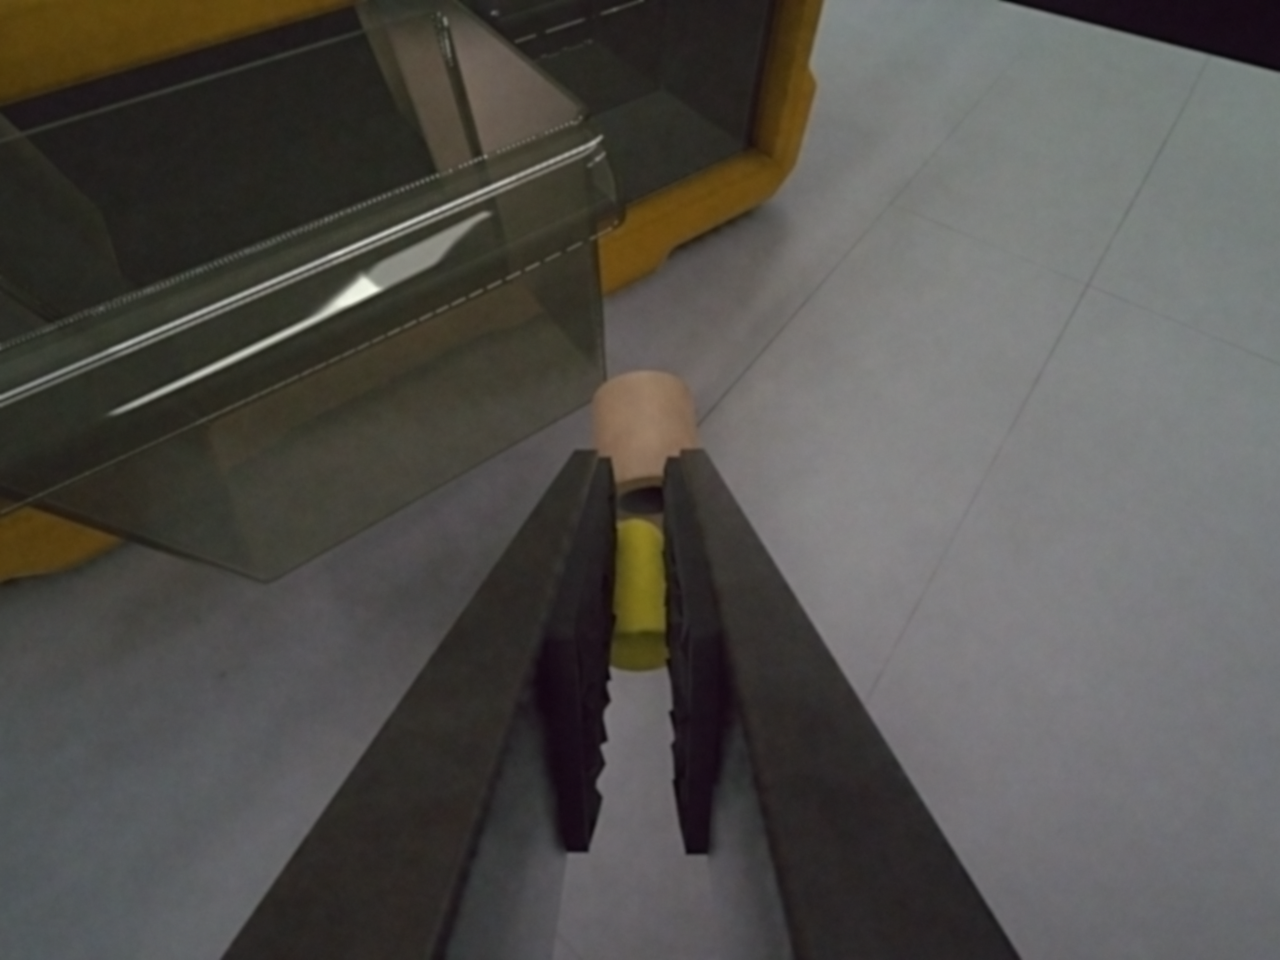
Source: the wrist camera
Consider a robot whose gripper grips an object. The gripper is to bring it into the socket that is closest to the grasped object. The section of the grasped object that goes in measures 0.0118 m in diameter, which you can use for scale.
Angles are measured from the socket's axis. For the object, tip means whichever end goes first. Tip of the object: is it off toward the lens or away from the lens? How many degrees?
Away from the lens, 19.4°
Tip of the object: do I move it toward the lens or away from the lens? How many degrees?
Toward the lens, 19.4°
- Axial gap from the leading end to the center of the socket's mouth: 6.4 mm
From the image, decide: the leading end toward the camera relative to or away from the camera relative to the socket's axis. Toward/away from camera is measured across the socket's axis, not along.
Toward
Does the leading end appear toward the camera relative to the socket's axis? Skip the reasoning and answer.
Yes
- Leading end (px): (633, 527)
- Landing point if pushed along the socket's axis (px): (631, 495)
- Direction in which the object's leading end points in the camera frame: [-0.07, -0.68, 0.73]
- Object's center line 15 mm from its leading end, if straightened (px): (639, 611)
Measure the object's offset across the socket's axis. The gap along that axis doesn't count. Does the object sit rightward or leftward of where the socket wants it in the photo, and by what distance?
Leftward, 3.7 mm
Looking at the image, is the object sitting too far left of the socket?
Yes
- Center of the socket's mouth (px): (651, 501)
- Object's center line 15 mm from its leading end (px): (639, 598)
